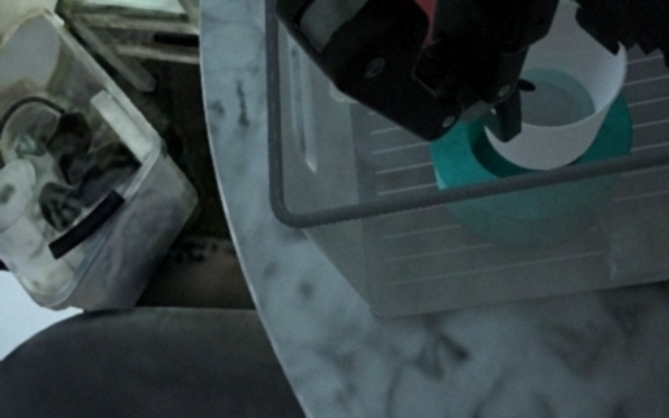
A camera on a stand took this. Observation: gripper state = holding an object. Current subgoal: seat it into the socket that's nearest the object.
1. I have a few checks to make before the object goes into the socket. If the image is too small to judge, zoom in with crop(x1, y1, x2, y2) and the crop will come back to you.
crop(420, 0, 660, 240)
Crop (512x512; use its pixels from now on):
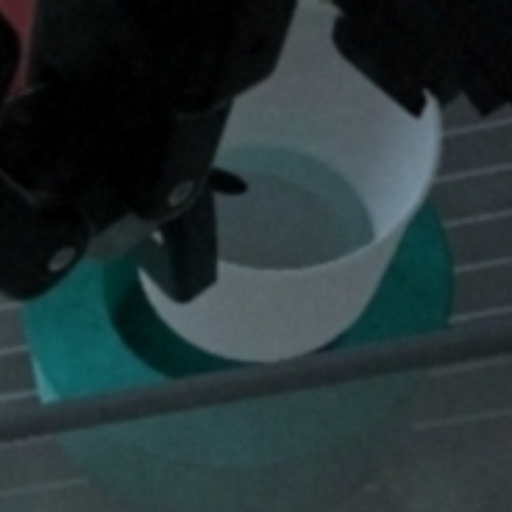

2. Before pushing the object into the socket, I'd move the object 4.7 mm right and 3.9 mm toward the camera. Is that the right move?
No. That move goes the wrong way. Tilt the object's rear end 2° left and 8° away from the camera, pivoting on its bottom. Shift the object 4.7 mm left and 3.9 mm toward the camera. Then push it straight in.
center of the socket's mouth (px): (229, 277)
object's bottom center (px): (257, 251)
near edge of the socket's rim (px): (221, 390)
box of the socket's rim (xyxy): [102, 170, 362, 390]
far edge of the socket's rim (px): (236, 170)
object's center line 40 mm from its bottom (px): (275, 158)
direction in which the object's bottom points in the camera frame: [0.22, 0.24, 0.95]
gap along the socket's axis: 3.3 mm
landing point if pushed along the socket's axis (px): (256, 259)
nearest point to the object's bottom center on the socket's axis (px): (229, 268)
